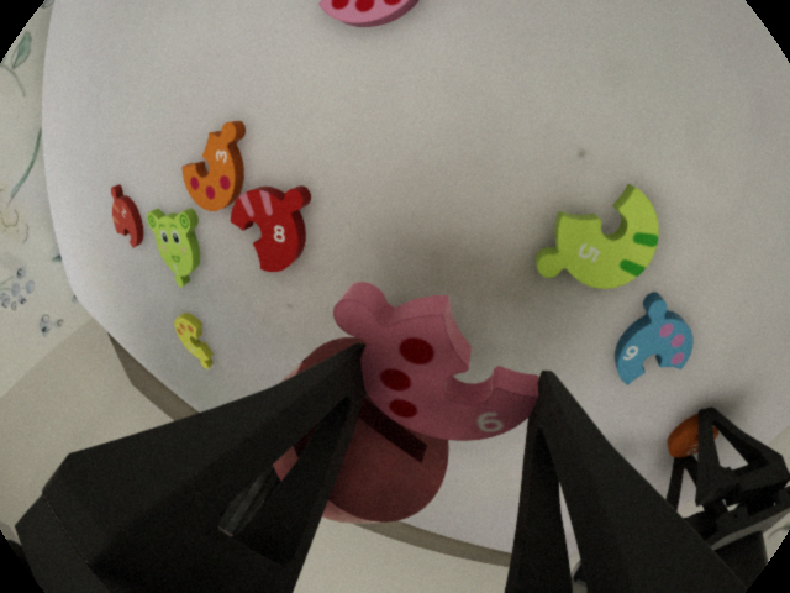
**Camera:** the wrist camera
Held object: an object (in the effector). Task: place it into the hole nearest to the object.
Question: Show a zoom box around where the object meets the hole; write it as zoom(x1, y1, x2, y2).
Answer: zoom(260, 243, 610, 593)
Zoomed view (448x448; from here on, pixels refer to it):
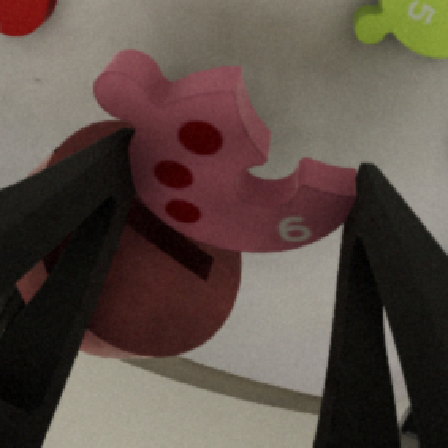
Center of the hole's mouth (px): (156, 230)
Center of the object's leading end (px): (170, 211)
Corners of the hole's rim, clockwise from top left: (103, 171), (213, 258), (206, 282), (89, 194)
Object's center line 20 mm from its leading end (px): (228, 182)
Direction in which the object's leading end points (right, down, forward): [-0.63, 0.53, 0.56]

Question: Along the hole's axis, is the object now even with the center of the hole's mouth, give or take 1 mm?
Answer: No
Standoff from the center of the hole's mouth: 14.3 mm
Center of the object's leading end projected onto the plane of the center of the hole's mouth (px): (137, 226)

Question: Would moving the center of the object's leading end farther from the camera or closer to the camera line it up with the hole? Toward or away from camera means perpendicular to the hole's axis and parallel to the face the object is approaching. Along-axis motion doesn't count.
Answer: Farther

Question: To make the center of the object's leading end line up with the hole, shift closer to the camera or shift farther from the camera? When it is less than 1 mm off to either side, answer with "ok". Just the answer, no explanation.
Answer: Farther

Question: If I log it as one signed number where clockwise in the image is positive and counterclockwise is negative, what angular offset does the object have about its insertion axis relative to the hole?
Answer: -2°

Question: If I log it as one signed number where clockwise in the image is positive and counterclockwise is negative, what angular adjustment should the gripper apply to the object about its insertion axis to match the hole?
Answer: 2°

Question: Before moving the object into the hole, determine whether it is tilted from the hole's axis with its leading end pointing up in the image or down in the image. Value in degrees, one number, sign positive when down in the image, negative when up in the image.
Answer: -1
